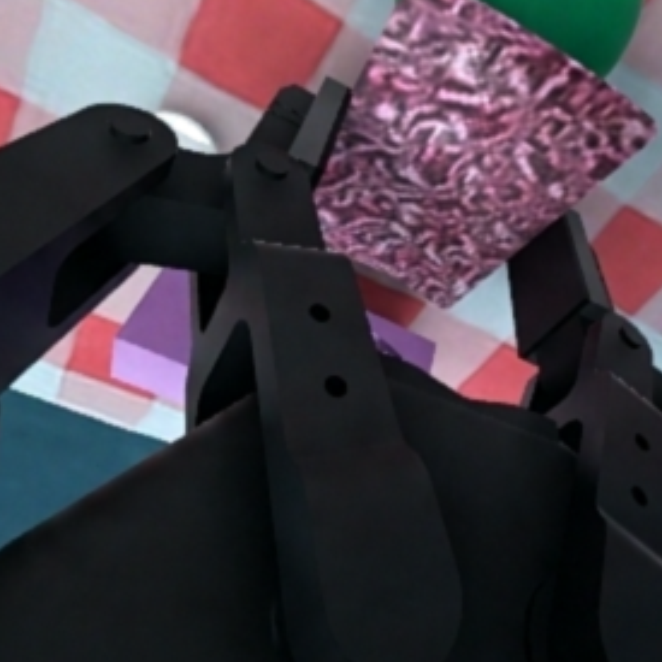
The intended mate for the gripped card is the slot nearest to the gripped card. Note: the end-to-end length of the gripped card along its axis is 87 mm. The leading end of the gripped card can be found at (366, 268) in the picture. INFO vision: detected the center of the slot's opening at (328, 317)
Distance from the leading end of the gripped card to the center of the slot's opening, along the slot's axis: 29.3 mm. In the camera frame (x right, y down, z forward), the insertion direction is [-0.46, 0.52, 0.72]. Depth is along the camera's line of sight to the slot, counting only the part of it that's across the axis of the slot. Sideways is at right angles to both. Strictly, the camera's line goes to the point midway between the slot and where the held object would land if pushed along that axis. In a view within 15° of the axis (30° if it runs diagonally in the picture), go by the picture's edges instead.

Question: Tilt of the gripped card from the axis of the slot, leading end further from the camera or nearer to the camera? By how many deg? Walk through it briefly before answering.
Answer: Leading end at (366, 268)
50 mm back along its center line: (450, 168)
If it were straight, that would be at (446, 164)
The difference has a component of 0.5 px nearer to the camera
At about 2.66 px/mm, that's 0.5 / 2.66 = 0.2 mm
Its tail end leans asin(0.2 / 50) = 0° that way
Final answer: 0 degrees
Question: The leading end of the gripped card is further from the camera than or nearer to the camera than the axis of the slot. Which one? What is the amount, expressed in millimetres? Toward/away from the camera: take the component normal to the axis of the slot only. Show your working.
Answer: Leading end at (366, 268), slot at (328, 317)
Gap along the axis ≈ 29.3 mm
Pushed straight in, it lands at (334, 310)
Its miss has a component of 9.7 px further from the camera
Scale that way ≈ 2.55 px/mm
Offset = 9.7 / 2.55 = 3.8 mm
Final answer: Further, 3.8 mm
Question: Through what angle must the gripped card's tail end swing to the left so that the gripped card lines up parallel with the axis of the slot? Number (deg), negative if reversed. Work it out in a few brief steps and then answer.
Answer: Leading end at (366, 268)
50 mm back along its center line: (450, 168)
If it were straight, that would be at (446, 164)
The difference has a component of 5.3 px to the right
At about 4.26 px/mm, that's 5.3 / 4.26 = 1.2 mm
Its tail end leans asin(1.2 / 50) = 1° that way, so its leading end points to the left
Final answer: 1
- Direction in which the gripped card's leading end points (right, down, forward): [-0.47, 0.51, 0.72]
